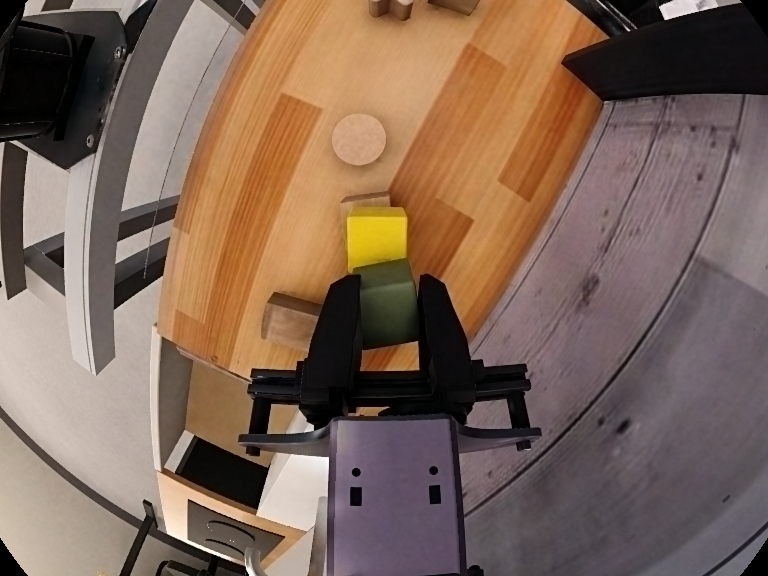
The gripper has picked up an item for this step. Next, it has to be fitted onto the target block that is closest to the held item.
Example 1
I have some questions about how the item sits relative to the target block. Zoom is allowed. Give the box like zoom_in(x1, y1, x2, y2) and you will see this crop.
zoom_in(260, 160, 510, 410)
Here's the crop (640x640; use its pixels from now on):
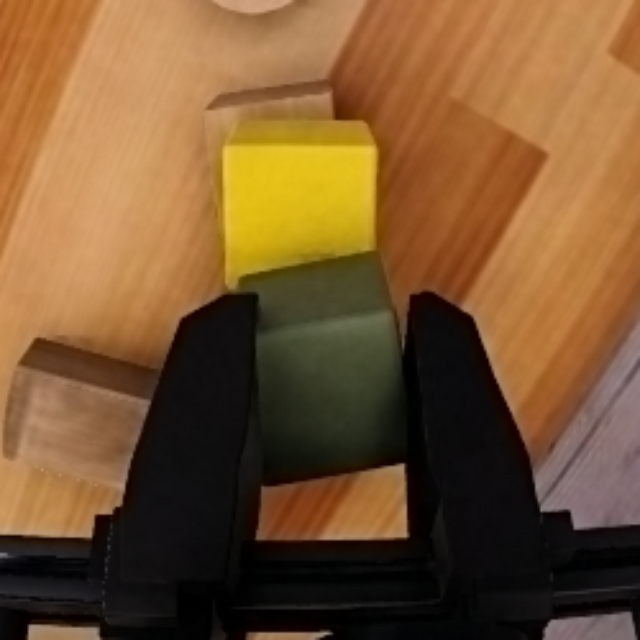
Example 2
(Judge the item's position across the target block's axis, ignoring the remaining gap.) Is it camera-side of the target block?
No.
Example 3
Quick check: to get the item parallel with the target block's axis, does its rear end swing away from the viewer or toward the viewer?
toward
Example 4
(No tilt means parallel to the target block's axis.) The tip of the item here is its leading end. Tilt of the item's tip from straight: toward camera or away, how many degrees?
Toward, 2°
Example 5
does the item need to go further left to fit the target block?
yes
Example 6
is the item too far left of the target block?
no
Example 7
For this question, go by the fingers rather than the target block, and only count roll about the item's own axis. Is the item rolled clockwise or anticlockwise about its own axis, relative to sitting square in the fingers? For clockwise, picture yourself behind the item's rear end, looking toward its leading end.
anticlockwise
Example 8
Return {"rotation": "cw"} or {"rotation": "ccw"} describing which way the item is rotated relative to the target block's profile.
{"rotation": "ccw"}
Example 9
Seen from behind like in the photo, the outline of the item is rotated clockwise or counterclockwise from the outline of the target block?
counterclockwise
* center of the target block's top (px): (299, 220)
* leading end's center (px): (322, 330)
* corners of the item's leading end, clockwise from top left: (235, 273), (381, 247), (403, 383), (268, 406)
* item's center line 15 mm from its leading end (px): (323, 369)
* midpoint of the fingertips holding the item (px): (323, 346)
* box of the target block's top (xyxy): [220, 144, 379, 293]
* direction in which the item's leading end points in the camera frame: [-0.01, -0.43, 0.90]
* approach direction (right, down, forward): [-0.01, -0.39, 0.92]
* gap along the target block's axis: 4 mm
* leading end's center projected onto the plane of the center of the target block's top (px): (321, 323)
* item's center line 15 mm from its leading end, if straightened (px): (323, 365)
